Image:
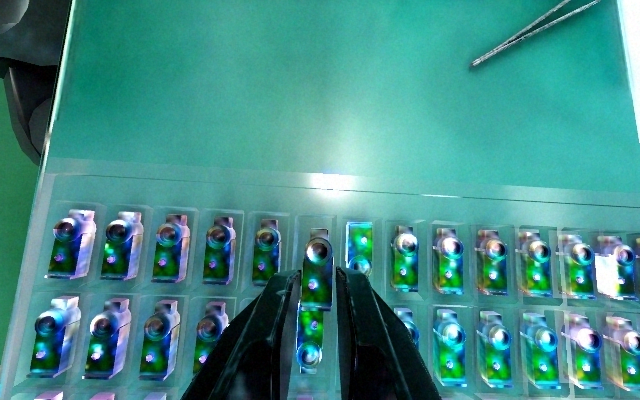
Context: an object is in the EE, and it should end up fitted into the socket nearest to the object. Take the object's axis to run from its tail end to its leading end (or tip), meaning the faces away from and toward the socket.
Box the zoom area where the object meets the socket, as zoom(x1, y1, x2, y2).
zoom(210, 150, 410, 350)
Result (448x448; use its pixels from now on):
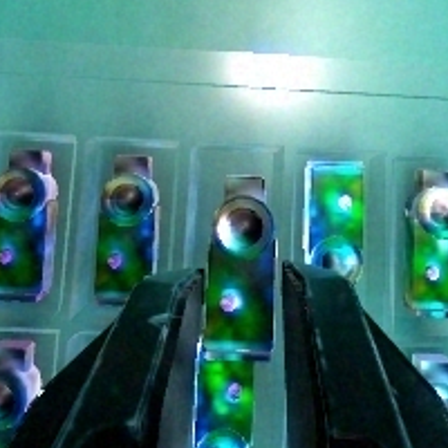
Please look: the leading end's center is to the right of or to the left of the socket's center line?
right
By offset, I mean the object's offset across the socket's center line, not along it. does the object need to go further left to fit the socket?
yes
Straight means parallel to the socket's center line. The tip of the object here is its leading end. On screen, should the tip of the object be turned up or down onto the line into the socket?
up
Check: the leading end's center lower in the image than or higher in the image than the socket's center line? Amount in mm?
3.8 mm lower
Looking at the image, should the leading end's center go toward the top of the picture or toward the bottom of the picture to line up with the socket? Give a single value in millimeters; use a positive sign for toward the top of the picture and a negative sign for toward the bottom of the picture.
3.8
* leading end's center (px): (242, 260)
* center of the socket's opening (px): (233, 233)
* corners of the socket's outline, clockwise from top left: (191, 140), (284, 145), (276, 330), (178, 326)
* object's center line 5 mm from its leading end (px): (241, 262)
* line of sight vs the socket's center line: 7 degrees
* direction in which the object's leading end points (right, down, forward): [0.00, 0.23, 0.97]
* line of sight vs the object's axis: 4 degrees
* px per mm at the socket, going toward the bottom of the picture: 4.5
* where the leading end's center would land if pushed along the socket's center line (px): (239, 251)
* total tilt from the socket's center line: 7 degrees
